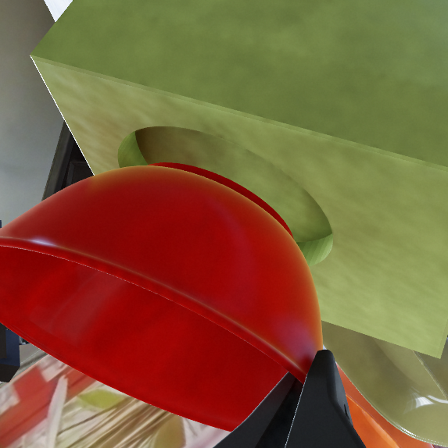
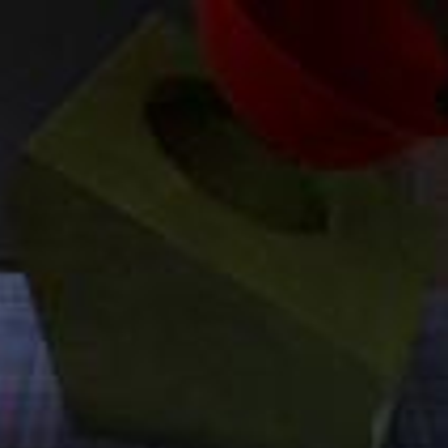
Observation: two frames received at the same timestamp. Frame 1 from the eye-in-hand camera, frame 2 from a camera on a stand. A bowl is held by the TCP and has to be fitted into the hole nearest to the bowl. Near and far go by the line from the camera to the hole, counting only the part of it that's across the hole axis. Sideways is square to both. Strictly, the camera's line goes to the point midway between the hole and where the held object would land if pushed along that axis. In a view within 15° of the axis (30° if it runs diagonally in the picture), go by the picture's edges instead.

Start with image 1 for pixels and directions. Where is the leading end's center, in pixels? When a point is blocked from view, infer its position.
(213, 218)
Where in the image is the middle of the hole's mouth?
(224, 205)
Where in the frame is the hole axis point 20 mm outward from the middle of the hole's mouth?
(199, 253)
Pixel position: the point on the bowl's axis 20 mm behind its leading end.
(185, 272)
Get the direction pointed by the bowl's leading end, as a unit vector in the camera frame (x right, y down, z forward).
[0.33, -0.81, 0.49]
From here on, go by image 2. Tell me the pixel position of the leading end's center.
(287, 118)
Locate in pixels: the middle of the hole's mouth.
(248, 155)
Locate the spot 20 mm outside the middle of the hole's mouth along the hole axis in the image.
(269, 115)
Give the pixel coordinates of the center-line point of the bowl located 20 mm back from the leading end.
(309, 78)
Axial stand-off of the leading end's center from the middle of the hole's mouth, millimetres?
14 mm
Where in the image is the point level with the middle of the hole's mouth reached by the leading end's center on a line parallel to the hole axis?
(272, 146)
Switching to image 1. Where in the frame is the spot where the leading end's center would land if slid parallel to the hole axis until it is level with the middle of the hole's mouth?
(232, 182)
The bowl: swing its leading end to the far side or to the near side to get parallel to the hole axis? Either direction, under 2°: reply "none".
none
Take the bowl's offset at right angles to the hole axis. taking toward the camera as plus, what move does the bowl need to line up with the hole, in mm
-17 mm
